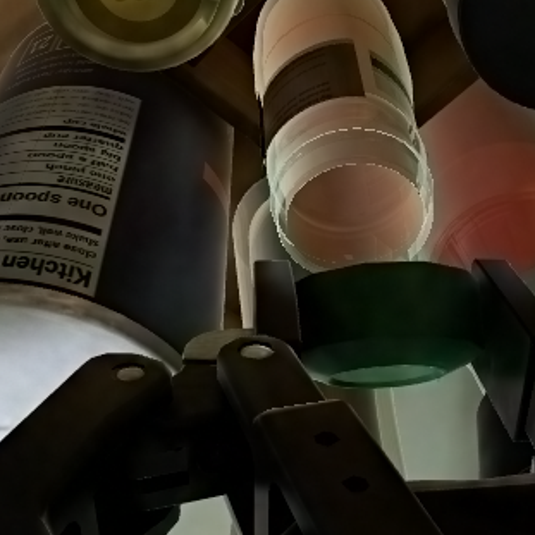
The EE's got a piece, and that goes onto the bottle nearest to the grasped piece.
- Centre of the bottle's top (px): (355, 223)
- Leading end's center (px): (379, 293)
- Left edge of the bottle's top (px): (277, 235)
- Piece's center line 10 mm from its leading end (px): (383, 340)
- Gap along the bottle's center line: 19.3 mm
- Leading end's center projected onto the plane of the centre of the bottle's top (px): (369, 233)

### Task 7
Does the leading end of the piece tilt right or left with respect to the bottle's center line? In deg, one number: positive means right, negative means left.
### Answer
4

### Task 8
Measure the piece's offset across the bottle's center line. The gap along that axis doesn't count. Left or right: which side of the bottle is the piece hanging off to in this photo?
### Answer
right

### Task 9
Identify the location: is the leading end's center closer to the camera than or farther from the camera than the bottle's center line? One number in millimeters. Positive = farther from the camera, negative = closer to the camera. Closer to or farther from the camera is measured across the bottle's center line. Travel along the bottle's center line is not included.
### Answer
3.4

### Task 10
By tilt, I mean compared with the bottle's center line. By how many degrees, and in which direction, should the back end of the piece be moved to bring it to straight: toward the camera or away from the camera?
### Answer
30°, toward the camera

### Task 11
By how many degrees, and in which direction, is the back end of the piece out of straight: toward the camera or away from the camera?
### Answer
30°, away from the camera
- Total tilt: 30 degrees
